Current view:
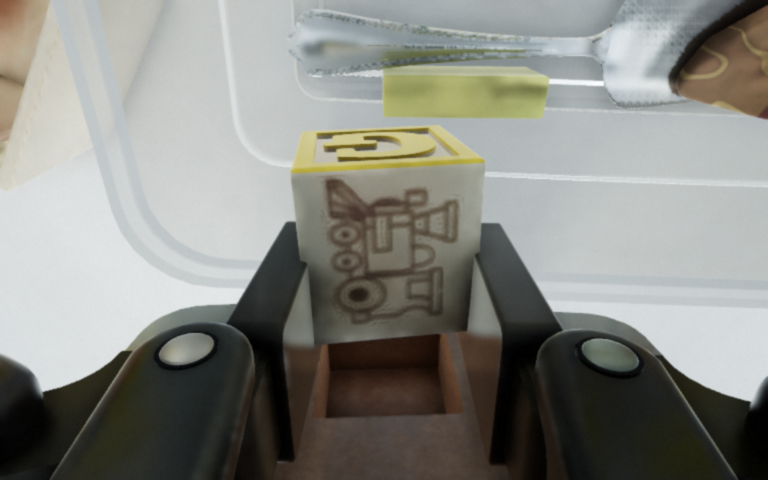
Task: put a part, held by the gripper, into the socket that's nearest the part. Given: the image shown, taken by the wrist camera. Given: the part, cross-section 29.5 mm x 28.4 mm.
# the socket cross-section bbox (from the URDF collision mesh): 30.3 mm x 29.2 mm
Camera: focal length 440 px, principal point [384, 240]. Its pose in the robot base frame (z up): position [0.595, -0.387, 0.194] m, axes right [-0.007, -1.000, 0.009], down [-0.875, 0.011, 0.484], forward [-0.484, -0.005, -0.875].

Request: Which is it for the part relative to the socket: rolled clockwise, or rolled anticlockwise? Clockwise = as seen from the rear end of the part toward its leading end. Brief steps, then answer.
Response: Across its leading end, its midline runs from [312, 300] to [453, 289]
Matched to the socket, that would run from [313, 297] to [454, 292]
So it's rolled about 5° anticlockwise
Final answer: anticlockwise
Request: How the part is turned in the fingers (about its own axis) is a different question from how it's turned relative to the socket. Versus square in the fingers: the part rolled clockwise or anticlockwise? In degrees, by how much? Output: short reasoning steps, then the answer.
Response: Across its leading end, its midline runs from [312, 300] to [453, 289]
Square in the fingers, that would run from [313, 295] to [455, 293]
So it's rolled about 7° anticlockwise
Final answer: anticlockwise, 7 degrees
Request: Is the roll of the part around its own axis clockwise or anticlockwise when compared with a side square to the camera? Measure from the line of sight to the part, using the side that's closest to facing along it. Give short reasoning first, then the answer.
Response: Across its leading end, its midline runs from [312, 300] to [453, 289]
Square to the camera, that would run from [313, 296] to [454, 292]
So it's rolled about 6° anticlockwise
Final answer: anticlockwise
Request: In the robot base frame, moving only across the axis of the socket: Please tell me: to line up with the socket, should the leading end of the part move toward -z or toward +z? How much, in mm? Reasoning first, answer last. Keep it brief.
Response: Move to the right ≈ 0.2 mm, along [0.00, -1.00, 0.01]
Move further from the camera ≈ 0.5 mm, along [0.00, -0.01, -1.00]
z: 0.2 × 0.01 + 0.5 × -1.0 = -0.5 mm
Final answer: -z, 0.5 mm
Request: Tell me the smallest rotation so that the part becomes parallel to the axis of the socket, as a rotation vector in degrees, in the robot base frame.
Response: [0, -4, -1]
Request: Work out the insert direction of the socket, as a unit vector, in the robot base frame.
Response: [-1.00, 0.00, 0.00]
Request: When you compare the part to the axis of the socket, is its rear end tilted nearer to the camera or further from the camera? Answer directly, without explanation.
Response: further
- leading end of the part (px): [384, 294]
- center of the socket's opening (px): [385, 358]
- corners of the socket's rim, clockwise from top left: [325, 317], [441, 314], [464, 413], [311, 418]
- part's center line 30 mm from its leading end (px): [379, 145]
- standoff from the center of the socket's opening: 17.8 mm
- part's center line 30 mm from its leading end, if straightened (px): [382, 148]
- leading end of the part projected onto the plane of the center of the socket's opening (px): [384, 360]
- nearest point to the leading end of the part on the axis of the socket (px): [385, 293]
